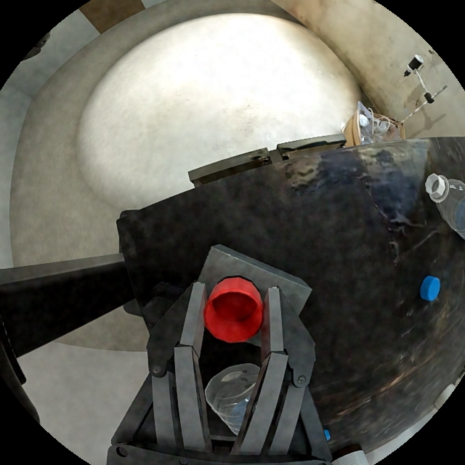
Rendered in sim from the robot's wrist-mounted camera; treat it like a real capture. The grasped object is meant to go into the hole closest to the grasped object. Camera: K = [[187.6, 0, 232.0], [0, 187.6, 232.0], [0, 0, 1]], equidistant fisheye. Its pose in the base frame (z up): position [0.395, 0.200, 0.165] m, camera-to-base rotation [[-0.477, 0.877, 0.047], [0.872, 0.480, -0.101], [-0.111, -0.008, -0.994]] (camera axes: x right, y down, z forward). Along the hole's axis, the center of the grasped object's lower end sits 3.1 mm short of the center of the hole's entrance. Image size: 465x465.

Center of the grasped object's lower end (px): [235, 301]
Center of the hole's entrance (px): [235, 299]
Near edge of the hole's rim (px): [242, 275]
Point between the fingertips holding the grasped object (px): [235, 297]
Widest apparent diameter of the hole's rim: 51 px
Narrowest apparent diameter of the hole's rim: 46 px
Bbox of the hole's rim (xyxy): [210, 275, 260, 321]
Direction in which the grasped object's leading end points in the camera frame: [0.04, 0.02, 1.00]
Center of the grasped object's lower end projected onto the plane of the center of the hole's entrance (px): [235, 299]
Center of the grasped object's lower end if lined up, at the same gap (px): [235, 301]
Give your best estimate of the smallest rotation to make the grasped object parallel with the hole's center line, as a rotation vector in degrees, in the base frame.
[3, 3, 0]
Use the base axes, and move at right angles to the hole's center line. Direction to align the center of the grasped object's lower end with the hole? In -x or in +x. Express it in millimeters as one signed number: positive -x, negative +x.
0.0
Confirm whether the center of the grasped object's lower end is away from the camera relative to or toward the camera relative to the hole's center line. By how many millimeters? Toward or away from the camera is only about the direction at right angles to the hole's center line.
0.0 mm
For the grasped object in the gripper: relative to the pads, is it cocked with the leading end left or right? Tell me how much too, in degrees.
0°
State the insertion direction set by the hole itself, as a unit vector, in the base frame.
[0.00, 0.00, -1.00]
